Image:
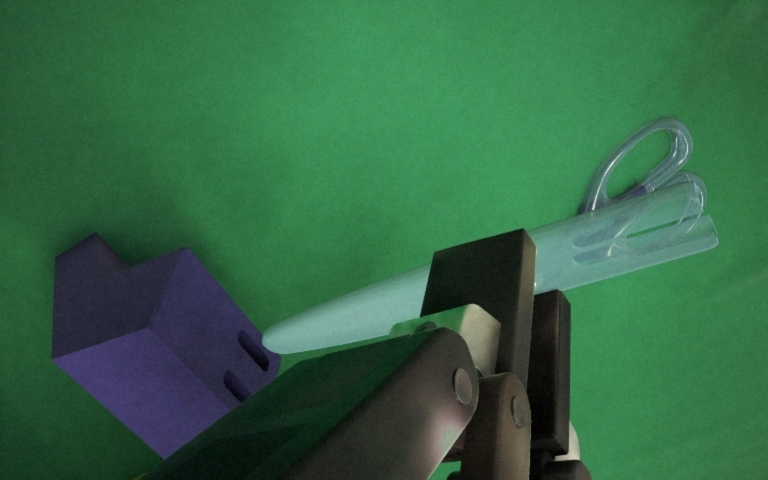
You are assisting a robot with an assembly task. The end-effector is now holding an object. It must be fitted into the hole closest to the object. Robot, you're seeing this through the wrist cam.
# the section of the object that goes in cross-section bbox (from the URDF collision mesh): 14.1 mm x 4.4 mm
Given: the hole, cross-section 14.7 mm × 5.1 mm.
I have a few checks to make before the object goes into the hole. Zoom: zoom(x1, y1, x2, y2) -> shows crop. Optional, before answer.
zoom(240, 200, 490, 450)
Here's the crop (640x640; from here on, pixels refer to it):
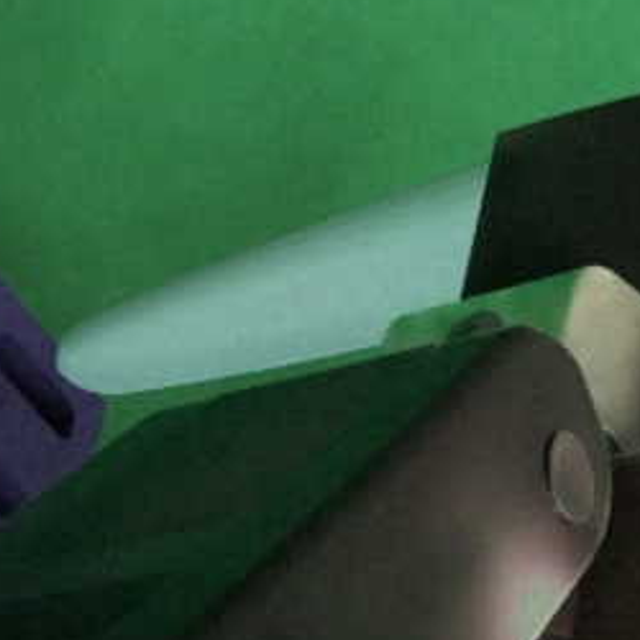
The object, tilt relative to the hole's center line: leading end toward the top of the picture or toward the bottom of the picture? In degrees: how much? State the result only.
0.2° up
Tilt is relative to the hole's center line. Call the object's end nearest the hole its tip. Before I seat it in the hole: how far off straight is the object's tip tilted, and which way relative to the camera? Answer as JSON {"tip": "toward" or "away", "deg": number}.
{"tip": "away", "deg": 8.6}
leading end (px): [64, 369]
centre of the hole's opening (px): [35, 385]
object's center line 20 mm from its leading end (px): [212, 325]
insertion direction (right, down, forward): [-0.89, 0.30, 0.35]
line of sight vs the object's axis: 49.2°
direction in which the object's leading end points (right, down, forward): [-0.82, 0.29, 0.49]
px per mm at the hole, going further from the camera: 5.3
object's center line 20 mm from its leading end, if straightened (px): [227, 320]
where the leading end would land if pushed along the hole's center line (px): [33, 378]
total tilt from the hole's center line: 8.6°
